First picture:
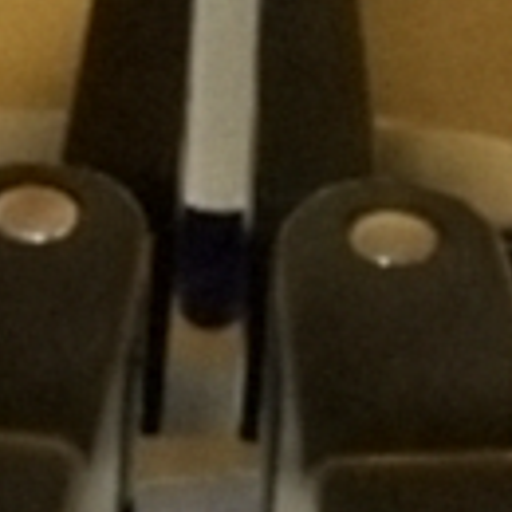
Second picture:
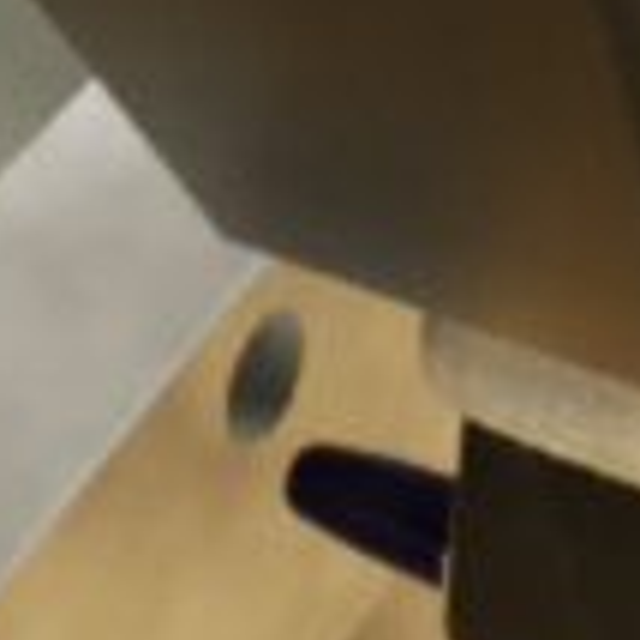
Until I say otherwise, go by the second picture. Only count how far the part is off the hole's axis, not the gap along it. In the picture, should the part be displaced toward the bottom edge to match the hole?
No
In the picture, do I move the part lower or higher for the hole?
Move it higher in the picture.
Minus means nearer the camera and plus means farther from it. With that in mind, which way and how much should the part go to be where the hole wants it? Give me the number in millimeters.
-3 mm
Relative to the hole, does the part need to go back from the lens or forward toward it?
Forward toward the lens, 3 mm.
